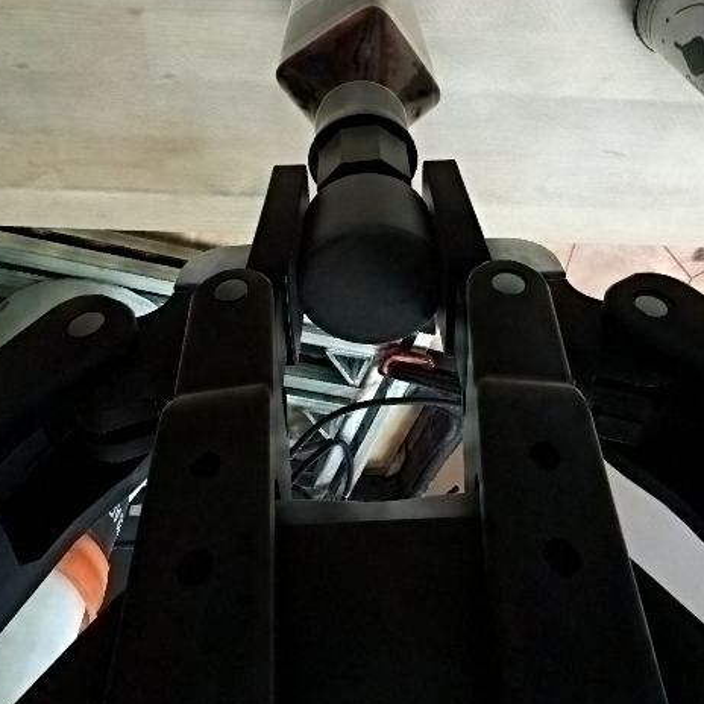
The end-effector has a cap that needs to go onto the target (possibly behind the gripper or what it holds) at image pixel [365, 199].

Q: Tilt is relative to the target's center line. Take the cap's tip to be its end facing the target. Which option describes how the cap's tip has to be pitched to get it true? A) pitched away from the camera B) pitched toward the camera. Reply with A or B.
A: B
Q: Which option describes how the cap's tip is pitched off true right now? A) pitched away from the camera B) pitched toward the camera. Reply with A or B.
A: A
